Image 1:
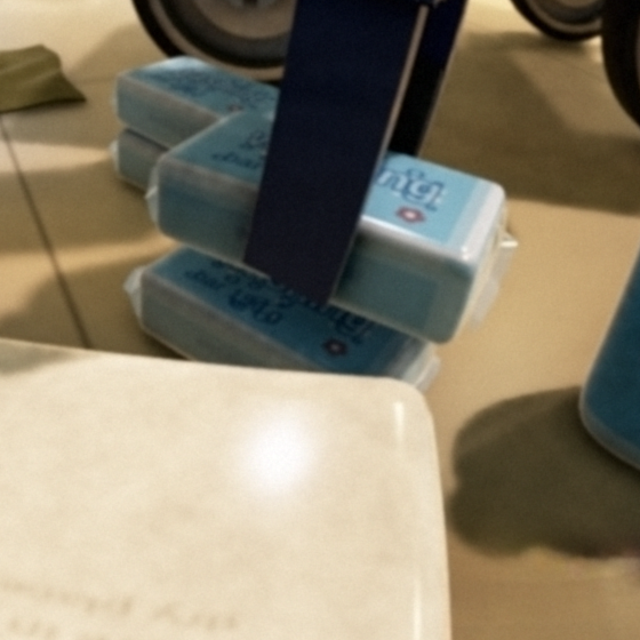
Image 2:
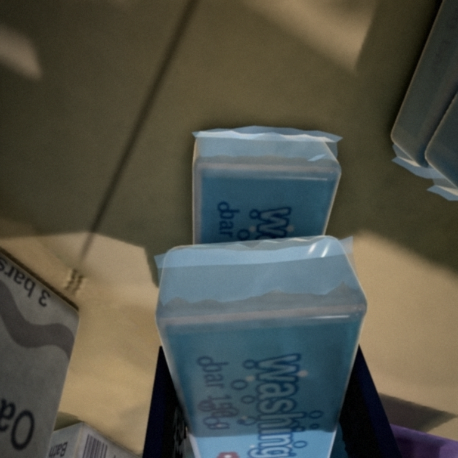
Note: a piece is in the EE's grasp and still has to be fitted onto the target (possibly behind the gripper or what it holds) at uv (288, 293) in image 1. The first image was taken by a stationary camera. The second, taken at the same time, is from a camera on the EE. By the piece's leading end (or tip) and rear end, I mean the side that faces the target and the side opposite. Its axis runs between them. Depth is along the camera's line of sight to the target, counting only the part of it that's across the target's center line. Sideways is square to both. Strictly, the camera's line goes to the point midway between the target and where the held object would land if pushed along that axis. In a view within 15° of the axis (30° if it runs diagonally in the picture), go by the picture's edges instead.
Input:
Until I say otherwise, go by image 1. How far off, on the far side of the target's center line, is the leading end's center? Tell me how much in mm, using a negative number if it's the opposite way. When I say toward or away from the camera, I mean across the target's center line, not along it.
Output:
-7

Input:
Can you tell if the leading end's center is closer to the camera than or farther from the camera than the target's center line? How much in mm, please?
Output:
7 mm closer

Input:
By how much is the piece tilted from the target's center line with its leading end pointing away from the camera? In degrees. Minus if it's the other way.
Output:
0

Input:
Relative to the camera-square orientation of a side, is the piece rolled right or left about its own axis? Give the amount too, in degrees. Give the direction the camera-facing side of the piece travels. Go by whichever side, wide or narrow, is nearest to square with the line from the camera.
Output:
19° left

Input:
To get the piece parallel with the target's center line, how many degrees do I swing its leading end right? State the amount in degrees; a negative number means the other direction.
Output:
0

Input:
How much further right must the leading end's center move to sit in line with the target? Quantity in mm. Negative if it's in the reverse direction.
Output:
-9

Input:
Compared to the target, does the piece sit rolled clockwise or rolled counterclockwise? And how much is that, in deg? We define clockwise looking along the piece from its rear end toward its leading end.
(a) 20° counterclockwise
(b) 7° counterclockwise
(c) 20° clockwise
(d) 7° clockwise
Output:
b

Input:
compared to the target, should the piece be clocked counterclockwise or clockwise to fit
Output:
clockwise
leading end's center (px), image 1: (324,251)
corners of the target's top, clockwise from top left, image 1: (140,268), (224,217), (438,317), (373,398)
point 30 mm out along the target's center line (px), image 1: (299,216)
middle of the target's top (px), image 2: (255,272)
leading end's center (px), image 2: (254,338)
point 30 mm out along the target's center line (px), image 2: (265,334)
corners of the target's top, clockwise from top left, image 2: (196,165), (342,169), (294,343), (196,343)
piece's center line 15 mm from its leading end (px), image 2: (259,375)
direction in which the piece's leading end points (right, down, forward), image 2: [-0.04, -0.59, 0.81]
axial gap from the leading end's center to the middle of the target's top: 23 mm
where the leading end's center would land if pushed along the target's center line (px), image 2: (249,292)
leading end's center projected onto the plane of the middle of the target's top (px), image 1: (313,310)

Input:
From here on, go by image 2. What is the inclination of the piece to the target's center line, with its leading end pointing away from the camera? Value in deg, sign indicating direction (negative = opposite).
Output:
0

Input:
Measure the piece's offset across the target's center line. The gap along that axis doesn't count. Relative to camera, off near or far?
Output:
Far
